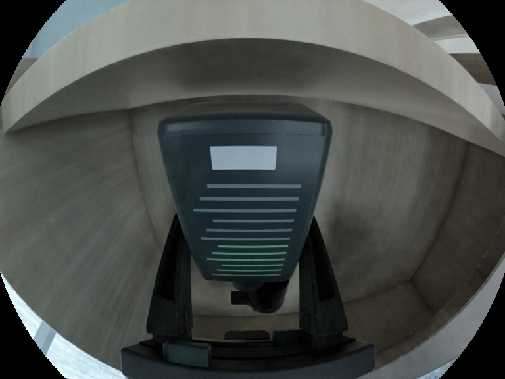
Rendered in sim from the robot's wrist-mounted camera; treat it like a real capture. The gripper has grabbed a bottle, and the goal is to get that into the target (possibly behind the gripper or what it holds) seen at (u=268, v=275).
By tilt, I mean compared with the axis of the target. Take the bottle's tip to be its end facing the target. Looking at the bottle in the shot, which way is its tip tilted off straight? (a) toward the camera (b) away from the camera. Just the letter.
b
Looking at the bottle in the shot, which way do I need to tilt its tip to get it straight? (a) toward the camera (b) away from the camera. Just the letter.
a
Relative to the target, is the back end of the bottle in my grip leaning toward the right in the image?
Yes
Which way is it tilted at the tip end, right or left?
left
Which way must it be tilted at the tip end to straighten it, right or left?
right
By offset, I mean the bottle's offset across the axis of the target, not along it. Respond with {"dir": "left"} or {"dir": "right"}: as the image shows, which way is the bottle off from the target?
{"dir": "left"}
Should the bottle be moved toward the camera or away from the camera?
away from the camera
